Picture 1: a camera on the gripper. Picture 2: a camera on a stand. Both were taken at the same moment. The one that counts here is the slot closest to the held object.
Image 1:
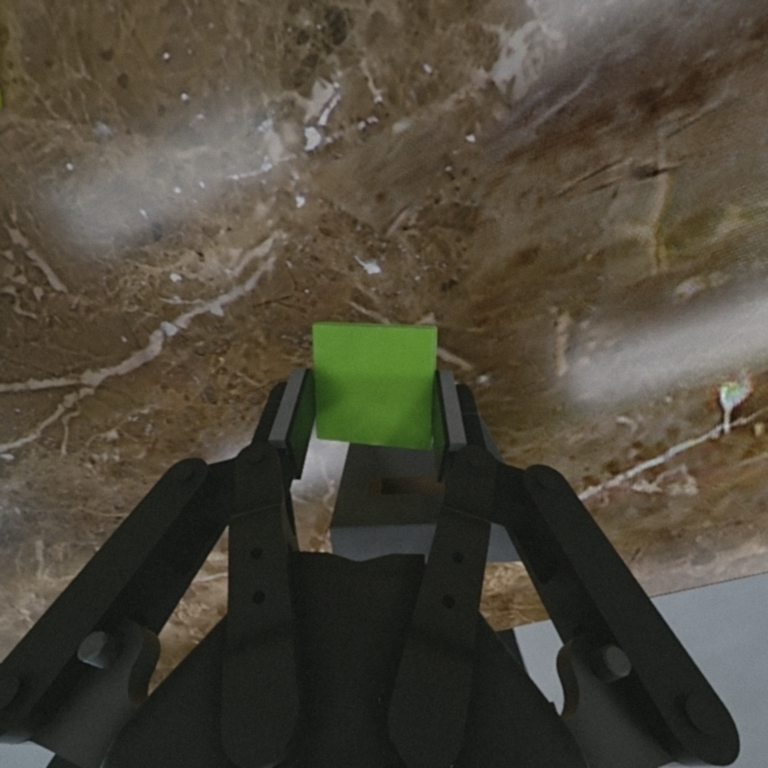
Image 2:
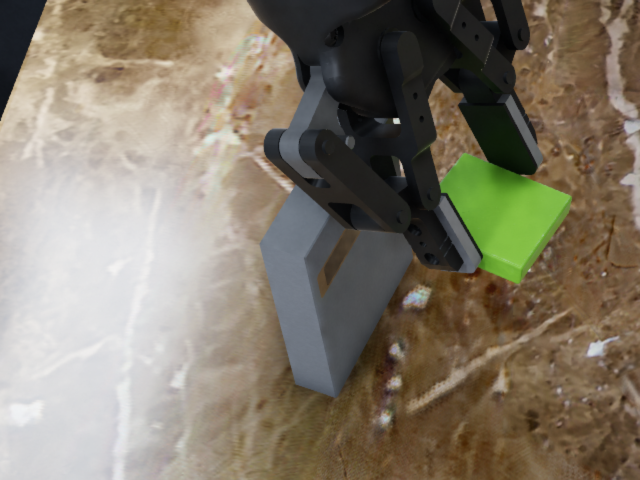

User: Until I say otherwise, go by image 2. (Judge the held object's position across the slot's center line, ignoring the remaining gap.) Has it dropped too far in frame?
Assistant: No

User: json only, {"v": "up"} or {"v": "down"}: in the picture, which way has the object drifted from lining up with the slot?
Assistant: {"v": "up"}

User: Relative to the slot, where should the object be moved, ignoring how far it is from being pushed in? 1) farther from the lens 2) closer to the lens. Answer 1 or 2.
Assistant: 2

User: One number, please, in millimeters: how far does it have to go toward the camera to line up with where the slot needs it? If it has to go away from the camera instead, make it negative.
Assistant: +12.7 mm

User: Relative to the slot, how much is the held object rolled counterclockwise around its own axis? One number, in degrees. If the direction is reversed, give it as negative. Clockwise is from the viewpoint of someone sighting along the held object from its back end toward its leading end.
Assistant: -10

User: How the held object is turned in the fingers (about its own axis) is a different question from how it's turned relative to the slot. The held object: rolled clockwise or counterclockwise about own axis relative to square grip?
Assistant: clockwise

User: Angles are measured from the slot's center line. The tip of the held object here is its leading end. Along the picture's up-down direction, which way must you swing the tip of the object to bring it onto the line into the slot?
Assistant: Downward

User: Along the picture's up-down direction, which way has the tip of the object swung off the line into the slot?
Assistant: Upward

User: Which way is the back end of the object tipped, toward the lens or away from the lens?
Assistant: Away from the lens
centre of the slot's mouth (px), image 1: (436, 484)
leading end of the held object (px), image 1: (374, 441)
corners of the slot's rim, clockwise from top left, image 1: (380, 478), (490, 474), (497, 490), (379, 494)
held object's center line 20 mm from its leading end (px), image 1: (374, 395)
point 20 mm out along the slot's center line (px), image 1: (436, 445)
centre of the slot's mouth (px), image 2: (353, 229)
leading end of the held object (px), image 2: (435, 193)
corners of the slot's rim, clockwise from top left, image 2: (378, 174), (381, 193), (327, 286), (323, 268)
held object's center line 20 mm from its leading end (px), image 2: (480, 212)
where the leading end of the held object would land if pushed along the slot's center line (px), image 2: (379, 177)
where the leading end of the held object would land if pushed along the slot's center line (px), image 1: (378, 490)
